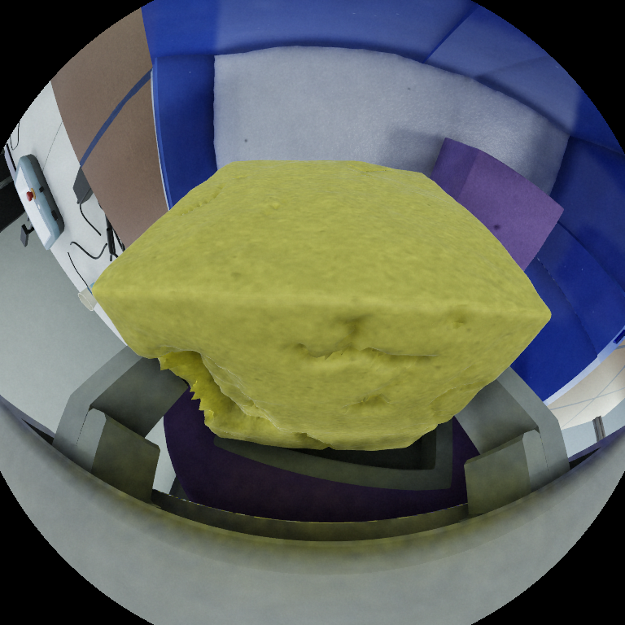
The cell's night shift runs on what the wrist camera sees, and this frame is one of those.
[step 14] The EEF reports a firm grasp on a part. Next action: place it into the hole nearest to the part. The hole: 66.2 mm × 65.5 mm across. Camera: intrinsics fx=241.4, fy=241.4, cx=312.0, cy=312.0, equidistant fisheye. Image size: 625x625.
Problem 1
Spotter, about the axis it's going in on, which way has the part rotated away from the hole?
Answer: Counterclockwise
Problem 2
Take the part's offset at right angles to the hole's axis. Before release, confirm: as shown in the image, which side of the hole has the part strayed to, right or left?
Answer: Left
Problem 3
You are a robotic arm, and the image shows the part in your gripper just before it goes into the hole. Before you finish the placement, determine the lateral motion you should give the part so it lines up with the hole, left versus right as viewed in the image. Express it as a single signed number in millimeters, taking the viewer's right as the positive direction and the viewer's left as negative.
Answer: +13 mm
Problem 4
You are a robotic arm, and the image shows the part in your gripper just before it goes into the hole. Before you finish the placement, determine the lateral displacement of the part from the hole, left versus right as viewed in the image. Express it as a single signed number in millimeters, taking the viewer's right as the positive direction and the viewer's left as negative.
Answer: -13 mm
